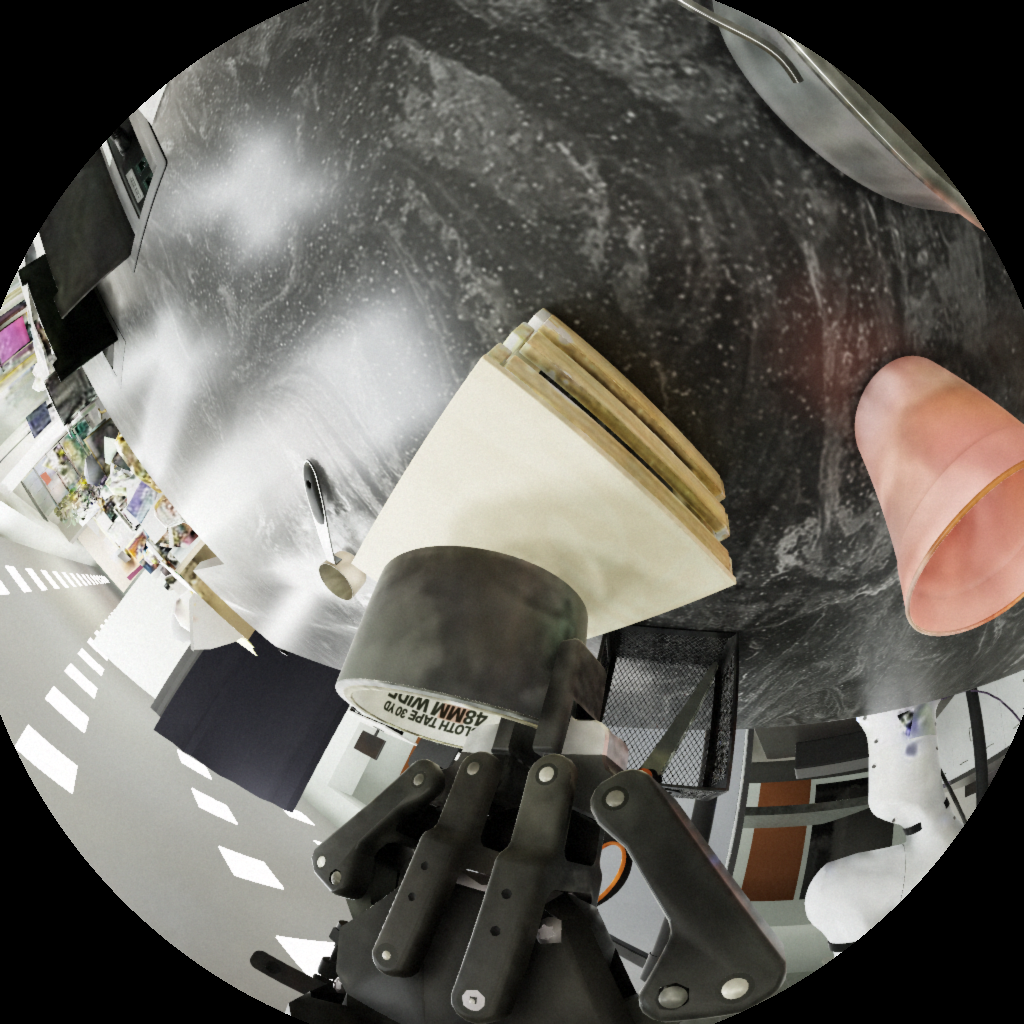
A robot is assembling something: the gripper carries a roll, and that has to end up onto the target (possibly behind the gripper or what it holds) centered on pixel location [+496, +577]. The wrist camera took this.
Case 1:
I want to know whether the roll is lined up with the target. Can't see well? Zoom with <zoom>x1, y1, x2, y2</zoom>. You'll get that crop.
<zoom>280, 220, 860, 800</zoom>
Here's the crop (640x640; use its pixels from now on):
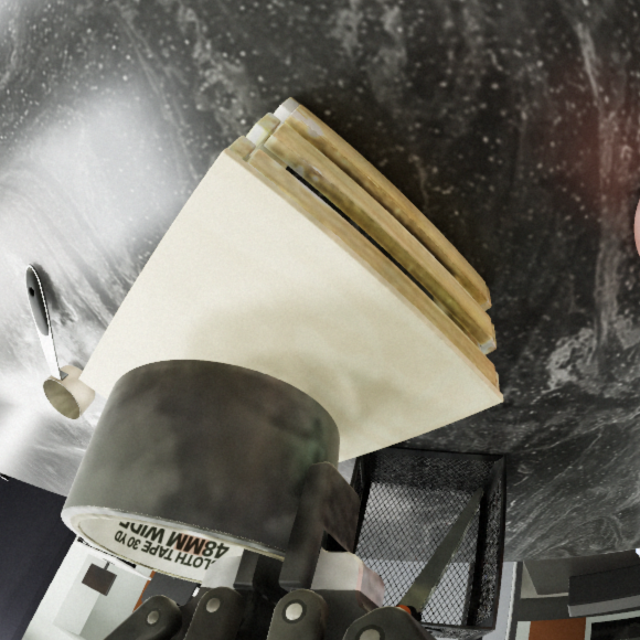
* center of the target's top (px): (238,394)
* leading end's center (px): (221,434)
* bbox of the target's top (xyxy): [77, 146, 504, 489]
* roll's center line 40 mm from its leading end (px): (196,536)
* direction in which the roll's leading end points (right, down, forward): [0.16, -0.69, 0.70]
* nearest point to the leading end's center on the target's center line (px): (222,429)
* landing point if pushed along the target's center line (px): (237,400)
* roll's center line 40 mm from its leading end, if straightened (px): (177,530)

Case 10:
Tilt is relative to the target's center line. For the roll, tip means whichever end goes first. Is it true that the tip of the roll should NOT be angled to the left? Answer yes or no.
yes

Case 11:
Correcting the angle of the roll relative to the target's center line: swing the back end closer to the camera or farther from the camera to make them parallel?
farther

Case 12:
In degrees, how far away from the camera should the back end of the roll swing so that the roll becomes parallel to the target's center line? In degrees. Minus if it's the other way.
3

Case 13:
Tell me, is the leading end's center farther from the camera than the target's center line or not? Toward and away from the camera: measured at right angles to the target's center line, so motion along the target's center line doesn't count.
yes

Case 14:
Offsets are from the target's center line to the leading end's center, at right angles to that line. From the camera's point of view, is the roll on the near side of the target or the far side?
The far side.
